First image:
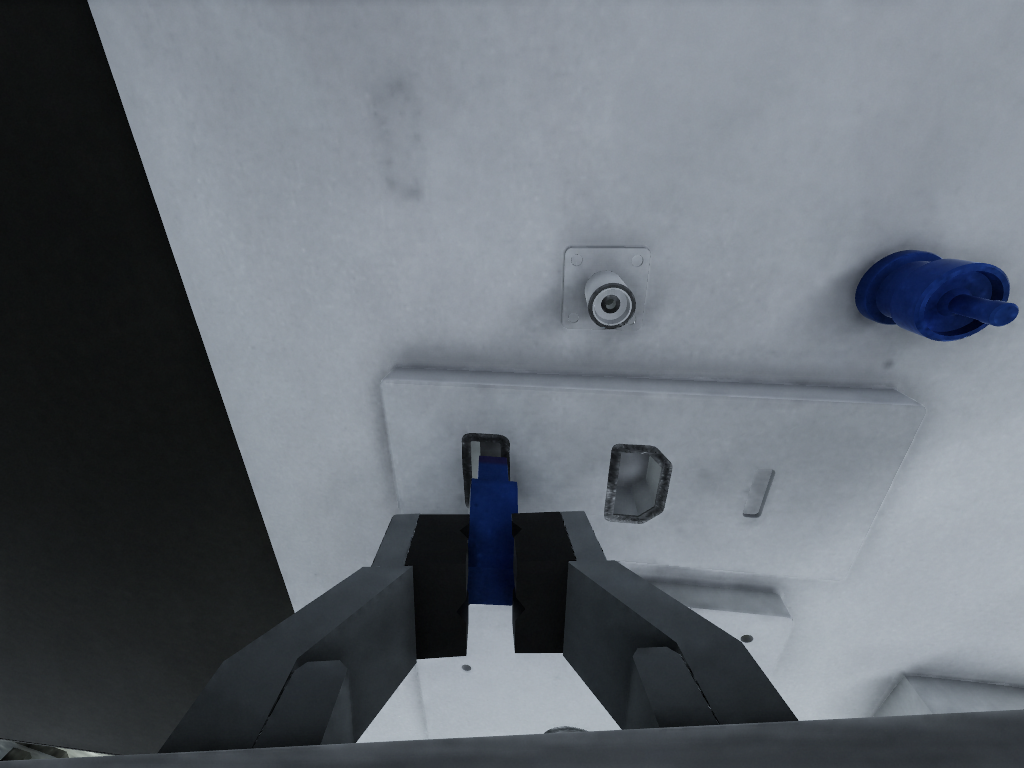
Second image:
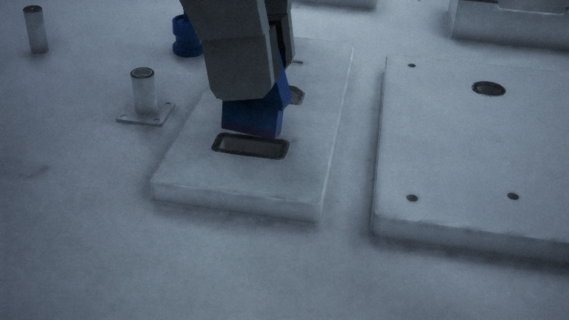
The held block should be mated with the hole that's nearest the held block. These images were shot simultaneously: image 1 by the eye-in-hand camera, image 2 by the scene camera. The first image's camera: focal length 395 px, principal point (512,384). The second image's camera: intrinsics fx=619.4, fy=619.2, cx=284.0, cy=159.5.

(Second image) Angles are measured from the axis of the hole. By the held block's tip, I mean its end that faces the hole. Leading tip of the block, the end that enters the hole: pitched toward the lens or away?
Toward the lens
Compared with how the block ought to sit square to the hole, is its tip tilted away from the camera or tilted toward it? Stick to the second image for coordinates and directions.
Toward it
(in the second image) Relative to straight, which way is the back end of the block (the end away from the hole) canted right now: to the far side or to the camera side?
Far side
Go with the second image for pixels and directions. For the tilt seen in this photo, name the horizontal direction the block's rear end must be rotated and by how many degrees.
Left, 4.0°
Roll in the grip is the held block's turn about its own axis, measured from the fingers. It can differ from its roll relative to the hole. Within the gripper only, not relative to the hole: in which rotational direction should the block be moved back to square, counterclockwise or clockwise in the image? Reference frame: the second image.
Counterclockwise
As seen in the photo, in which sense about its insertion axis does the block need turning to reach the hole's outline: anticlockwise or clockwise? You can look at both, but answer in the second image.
anticlockwise
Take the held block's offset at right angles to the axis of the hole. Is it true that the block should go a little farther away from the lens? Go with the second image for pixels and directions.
No
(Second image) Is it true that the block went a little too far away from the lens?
Yes
